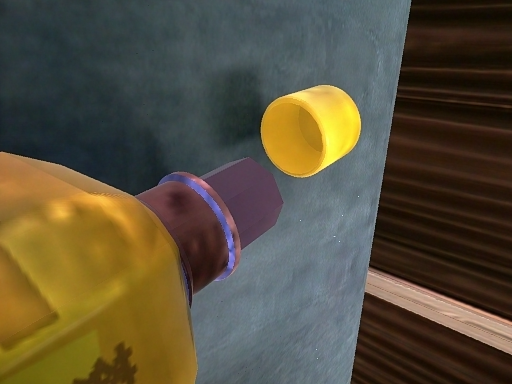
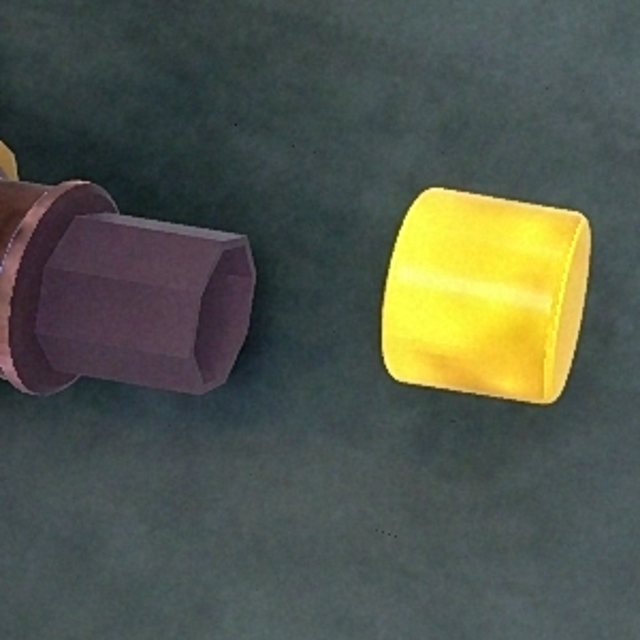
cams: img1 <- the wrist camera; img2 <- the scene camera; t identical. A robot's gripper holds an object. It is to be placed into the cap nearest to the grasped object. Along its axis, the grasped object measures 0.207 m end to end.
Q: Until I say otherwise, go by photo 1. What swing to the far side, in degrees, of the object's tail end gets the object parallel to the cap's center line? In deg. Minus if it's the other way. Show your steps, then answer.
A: If it were straight, the object would be seen about 49° from end-on
It's seen about 49° from end-on
Its tail end leans 49 - 49 = 0°
Answer: 0

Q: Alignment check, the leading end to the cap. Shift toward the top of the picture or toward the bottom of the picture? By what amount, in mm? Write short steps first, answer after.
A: Leading end at [252, 193], cap at [290, 139]
Gap along the axis ≈ 24.8 mm
Pushed straight in, it lands at [298, 167]
Its miss has a component of 28.7 px toward the bottom of the picture
Scale that way ≈ 2.82 px/mm
Offset = 28.7 / 2.82 = 10.2 mm
Answer: up, 10.2 mm

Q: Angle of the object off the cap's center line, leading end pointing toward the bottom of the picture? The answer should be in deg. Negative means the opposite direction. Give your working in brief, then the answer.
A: Leading end at [252, 193]
50 mm back along its center line: [108, 277]
If it were straight, that would be at [105, 274]
The difference has a component of 4.5 px toward the bottom of the picture
At about 4.42 px/mm, that's 4.5 / 4.42 = 1.0 mm
Its tail end leans asin(1.0 / 50) = 1° that way, so its leading end points toward the top of the picture
Answer: -1

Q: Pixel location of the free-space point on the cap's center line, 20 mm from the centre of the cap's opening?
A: [253, 156]

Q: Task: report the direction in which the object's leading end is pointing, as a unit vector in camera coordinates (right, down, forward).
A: [0.64, -0.38, 0.67]

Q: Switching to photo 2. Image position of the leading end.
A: [225, 314]

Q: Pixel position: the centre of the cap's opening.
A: [410, 281]

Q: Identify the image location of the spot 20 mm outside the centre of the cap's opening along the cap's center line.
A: [282, 260]

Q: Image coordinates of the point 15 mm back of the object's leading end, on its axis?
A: [126, 297]

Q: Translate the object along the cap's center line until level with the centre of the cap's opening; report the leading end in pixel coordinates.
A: [390, 341]
